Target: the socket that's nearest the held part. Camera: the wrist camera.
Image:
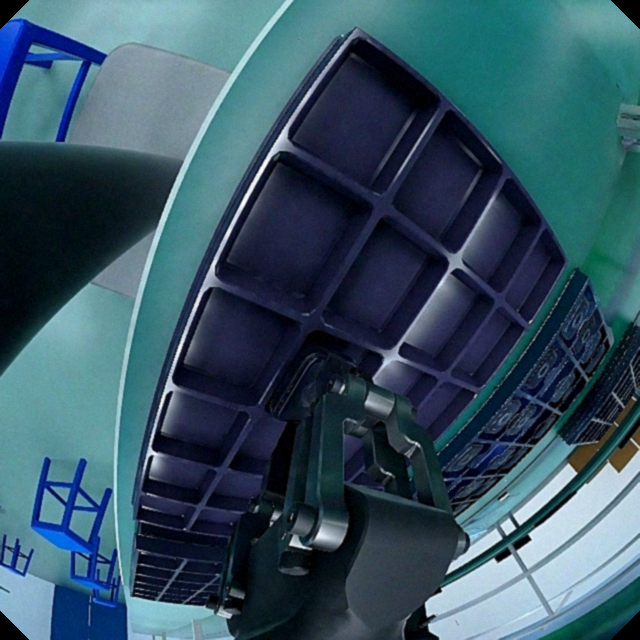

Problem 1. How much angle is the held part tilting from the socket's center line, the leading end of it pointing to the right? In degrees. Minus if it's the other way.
-7
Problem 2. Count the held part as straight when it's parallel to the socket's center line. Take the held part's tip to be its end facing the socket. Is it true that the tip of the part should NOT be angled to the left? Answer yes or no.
yes
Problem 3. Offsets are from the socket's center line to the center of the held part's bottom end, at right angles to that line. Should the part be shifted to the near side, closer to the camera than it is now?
No
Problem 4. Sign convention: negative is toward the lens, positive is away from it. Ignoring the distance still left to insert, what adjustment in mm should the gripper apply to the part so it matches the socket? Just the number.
10.4
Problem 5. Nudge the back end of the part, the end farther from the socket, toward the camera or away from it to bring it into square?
Toward the camera
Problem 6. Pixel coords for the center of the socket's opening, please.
(324,385)
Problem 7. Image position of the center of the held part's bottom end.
(311,384)
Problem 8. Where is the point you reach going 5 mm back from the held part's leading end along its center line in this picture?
(314,390)
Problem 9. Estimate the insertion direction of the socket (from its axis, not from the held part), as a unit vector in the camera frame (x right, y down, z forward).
[-0.24, -0.47, 0.85]
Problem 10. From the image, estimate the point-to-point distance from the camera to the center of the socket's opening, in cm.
18.9 cm
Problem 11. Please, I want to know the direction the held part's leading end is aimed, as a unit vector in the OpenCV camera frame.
[-0.36, -0.47, 0.81]
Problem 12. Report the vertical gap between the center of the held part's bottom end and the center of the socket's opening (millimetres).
6.7
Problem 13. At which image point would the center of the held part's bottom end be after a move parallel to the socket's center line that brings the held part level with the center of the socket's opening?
(309,377)
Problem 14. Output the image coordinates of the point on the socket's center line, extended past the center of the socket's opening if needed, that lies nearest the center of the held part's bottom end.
(326,392)
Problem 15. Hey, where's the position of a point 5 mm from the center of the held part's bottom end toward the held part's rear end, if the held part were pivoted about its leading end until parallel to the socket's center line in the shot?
(313,390)
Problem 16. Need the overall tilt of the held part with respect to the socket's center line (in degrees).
8
